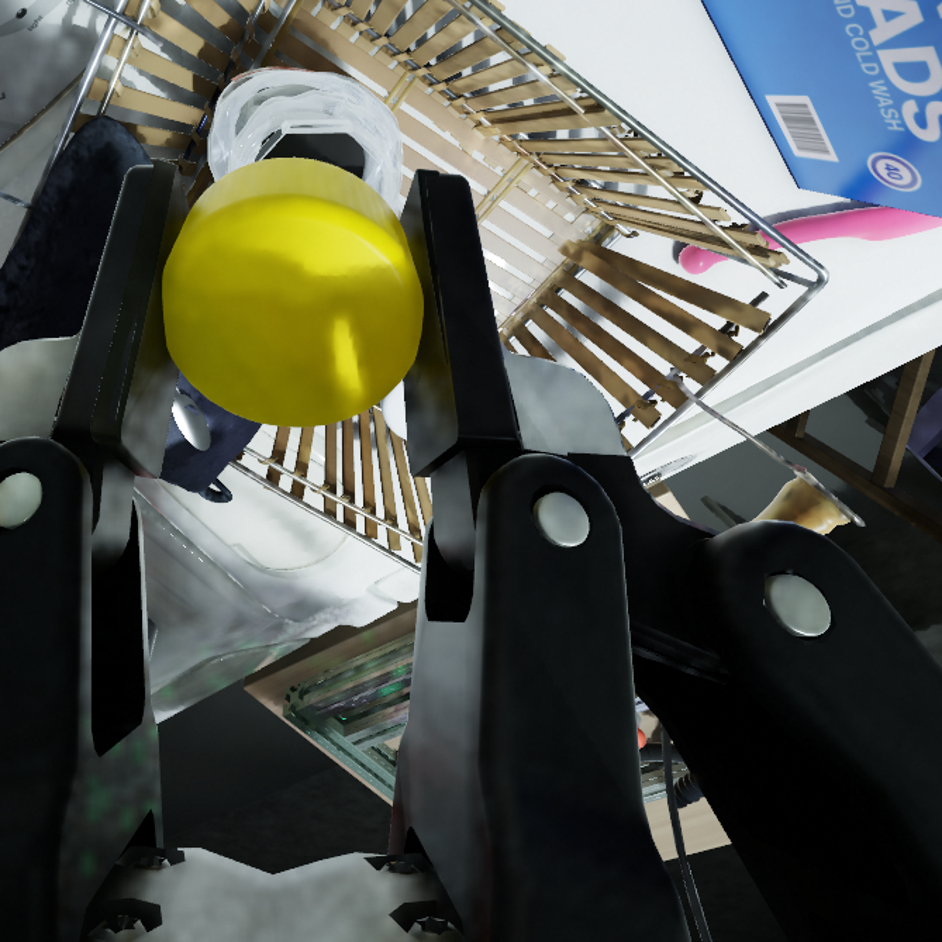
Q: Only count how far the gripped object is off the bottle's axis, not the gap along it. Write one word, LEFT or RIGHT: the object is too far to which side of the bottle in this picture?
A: LEFT
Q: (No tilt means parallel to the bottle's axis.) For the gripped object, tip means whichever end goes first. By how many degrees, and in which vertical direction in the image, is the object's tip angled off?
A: 7.9° up
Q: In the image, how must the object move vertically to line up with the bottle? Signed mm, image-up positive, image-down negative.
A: +6.3 mm
